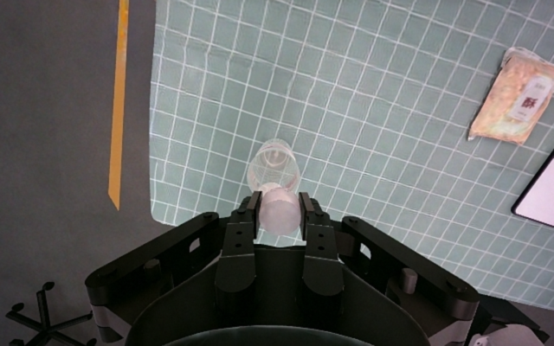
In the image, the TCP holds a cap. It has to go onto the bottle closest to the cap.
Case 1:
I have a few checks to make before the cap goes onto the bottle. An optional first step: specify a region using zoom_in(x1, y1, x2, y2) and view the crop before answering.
zoom_in(240, 150, 340, 250)
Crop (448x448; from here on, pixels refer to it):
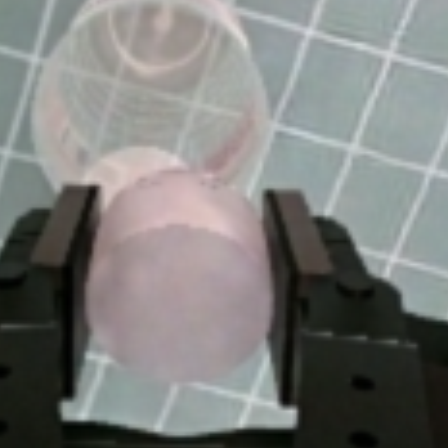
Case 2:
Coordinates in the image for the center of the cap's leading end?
x=180, y=244
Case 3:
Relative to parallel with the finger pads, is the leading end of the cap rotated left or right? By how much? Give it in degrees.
0 degrees
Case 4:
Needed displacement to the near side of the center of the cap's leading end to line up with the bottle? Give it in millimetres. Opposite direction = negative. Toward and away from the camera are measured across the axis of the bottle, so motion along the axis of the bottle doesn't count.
-0.6
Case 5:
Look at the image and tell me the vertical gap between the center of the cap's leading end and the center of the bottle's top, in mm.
18.2
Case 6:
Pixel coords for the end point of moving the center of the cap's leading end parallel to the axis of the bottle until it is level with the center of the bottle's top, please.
x=180, y=206
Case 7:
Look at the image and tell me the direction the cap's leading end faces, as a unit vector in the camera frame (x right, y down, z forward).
[0.03, -0.34, 0.94]
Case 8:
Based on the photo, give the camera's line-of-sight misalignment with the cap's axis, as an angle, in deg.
29
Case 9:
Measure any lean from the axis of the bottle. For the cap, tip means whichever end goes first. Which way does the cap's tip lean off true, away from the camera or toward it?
Toward
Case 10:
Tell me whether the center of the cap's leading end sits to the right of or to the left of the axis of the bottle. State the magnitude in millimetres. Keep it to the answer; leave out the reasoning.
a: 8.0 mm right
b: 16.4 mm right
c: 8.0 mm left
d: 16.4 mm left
a
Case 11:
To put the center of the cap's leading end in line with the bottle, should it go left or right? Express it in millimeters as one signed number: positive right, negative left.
-8.0
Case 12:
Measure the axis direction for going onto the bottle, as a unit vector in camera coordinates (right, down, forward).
[0.01, -0.27, 0.96]
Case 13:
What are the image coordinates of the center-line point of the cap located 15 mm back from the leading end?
x=179, y=288
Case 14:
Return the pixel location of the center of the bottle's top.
x=141, y=206
